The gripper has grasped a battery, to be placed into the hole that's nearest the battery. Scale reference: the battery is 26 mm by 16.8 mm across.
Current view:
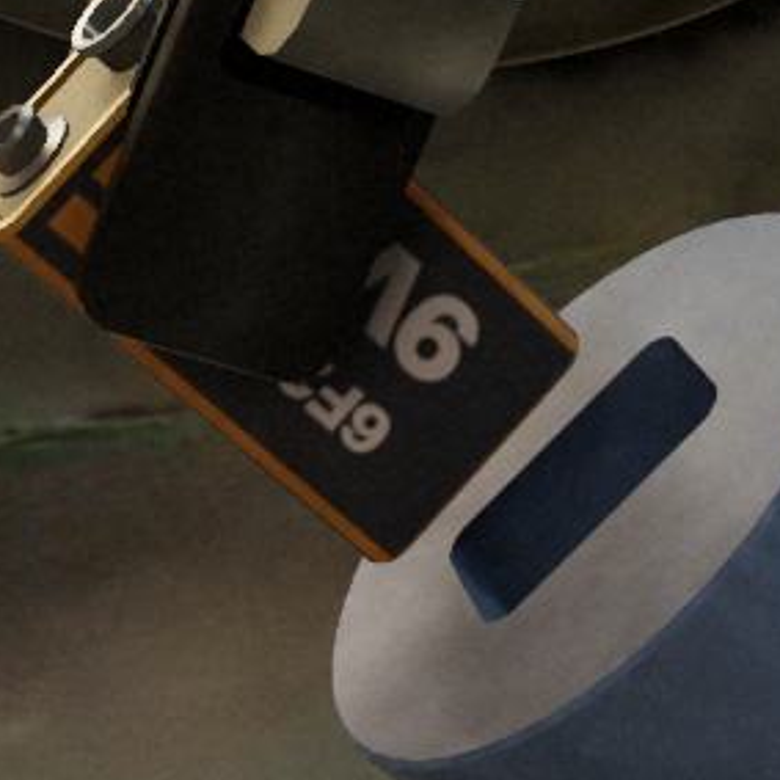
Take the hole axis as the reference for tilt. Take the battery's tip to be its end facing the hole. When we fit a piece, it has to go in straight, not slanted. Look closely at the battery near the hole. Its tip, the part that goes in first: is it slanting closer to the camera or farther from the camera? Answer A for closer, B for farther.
B

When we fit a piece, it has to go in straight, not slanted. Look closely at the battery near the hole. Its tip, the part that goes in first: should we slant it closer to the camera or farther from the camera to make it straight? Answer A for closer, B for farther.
A

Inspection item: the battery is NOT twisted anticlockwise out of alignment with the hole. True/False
False

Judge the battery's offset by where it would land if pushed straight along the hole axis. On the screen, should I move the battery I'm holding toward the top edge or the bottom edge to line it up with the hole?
top

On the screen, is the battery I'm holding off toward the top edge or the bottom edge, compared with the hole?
bottom

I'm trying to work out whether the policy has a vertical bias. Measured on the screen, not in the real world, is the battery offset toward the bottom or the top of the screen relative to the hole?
Bottom

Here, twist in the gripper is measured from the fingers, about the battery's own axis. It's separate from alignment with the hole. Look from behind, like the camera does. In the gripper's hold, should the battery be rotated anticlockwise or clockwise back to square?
It should be rotated clockwise by 8 degrees.

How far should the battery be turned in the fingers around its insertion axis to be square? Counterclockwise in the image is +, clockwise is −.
-8°

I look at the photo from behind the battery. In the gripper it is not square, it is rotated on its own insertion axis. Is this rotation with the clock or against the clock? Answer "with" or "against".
against

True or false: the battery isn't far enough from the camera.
False

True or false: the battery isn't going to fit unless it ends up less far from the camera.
True
